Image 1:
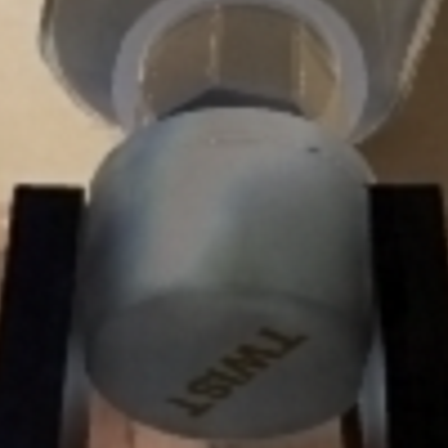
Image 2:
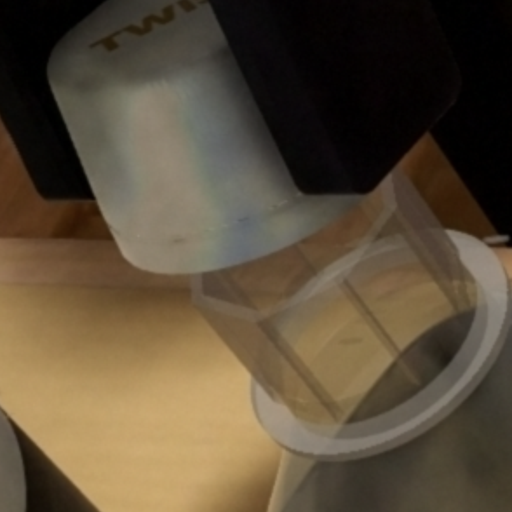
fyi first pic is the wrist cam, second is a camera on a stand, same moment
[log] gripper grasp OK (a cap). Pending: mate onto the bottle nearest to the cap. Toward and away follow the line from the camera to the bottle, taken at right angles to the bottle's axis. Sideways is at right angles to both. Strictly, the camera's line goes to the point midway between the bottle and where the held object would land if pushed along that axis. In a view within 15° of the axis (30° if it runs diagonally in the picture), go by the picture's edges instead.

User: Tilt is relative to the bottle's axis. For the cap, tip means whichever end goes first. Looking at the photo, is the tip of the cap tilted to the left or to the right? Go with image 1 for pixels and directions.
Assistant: To the left.
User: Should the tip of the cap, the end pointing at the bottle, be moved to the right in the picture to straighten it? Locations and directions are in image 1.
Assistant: Yes
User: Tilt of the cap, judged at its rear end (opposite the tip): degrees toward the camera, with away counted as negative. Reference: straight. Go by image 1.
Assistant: -15.6°
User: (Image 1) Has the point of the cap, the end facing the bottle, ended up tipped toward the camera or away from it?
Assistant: Toward the camera
